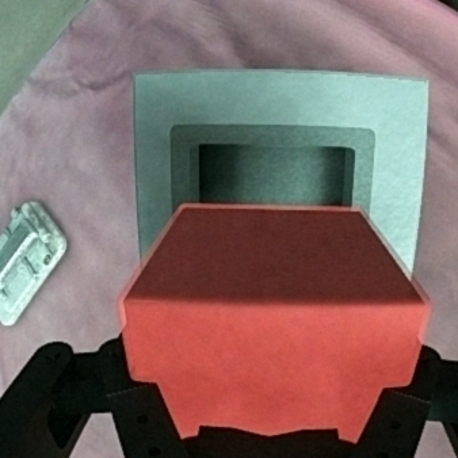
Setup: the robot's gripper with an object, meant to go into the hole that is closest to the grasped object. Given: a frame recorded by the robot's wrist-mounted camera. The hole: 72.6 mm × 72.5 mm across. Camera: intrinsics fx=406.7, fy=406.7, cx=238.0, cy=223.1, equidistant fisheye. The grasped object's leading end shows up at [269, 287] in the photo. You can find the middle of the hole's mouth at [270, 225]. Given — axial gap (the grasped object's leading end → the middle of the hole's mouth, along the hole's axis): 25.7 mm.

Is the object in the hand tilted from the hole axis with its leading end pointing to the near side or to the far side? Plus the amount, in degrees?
Near side, 4°
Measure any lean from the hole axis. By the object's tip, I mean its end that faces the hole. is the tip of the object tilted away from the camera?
no
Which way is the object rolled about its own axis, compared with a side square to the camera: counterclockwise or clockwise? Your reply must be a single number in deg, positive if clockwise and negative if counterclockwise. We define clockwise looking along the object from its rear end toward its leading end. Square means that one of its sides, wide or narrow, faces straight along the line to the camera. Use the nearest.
1
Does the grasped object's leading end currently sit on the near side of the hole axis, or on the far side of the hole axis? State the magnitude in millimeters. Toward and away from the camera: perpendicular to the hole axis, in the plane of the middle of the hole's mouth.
Far side, 18.7 mm
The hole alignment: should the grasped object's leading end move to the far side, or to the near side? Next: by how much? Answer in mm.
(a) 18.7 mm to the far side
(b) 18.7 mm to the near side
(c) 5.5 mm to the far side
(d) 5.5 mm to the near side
b
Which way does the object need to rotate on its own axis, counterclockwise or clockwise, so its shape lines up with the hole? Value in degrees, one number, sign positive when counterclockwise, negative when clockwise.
0
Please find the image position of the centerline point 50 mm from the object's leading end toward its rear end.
[268, 367]
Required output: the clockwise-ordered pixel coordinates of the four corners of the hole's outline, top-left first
[189, 143], [355, 147], [343, 300], [193, 295]
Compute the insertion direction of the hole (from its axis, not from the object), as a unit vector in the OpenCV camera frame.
[0.08, -0.26, 0.96]
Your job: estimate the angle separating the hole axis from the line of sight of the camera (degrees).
16°
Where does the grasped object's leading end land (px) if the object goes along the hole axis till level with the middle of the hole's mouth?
[270, 265]
